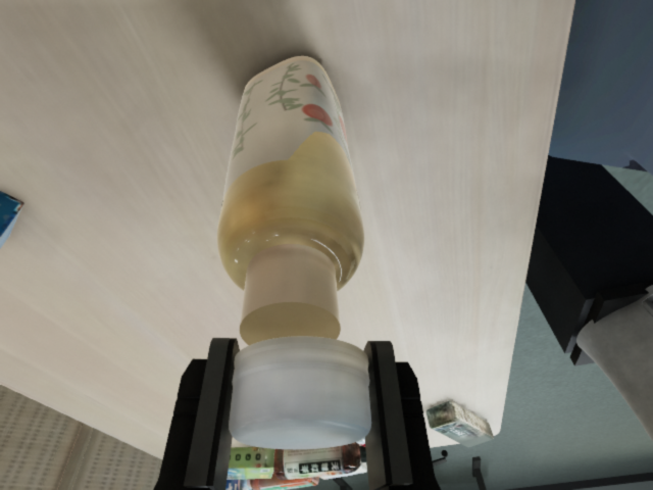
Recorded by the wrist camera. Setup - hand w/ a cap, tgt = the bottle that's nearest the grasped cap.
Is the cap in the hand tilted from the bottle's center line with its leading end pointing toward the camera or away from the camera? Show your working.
If it were straight, the cap would be seen about 63° from end-on
It's seen about 70° from end-on
Its back end leans 70 - 63 = 7° away from the camera, so its leading end points toward the camera
=> Toward

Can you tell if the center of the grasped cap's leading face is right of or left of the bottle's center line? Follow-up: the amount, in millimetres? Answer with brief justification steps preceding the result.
Leading end at (301, 362), bottle at (290, 331)
Gap along the axis ≈ 15.3 mm
Pushed straight on, it lands at (301, 320)
Its miss has a component of 10.9 px right
Scale that way ≈ 2.91 px/mm
Offset = 10.9 / 2.91 = 3.7 mm
=> Right, 3.7 mm

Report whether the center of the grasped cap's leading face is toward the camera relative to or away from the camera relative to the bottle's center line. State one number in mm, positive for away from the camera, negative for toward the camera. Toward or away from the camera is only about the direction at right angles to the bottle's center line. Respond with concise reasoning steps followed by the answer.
Leading end at (301, 362), bottle at (290, 331)
Gap along the axis ≈ 15.3 mm
Pushed straight on, it lands at (301, 320)
Its miss has a component of 11.1 px toward the camera
Scale that way ≈ 1.6 px/mm
Offset = 11.1 / 1.6 = 6.9 mm
=> -6.9

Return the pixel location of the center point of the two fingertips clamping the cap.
(302, 367)

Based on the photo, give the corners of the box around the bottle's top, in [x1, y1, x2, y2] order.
[239, 301, 340, 356]

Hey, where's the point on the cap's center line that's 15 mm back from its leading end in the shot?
(301, 414)

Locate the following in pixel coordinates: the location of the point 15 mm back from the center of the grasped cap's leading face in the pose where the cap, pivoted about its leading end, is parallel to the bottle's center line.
(302, 412)
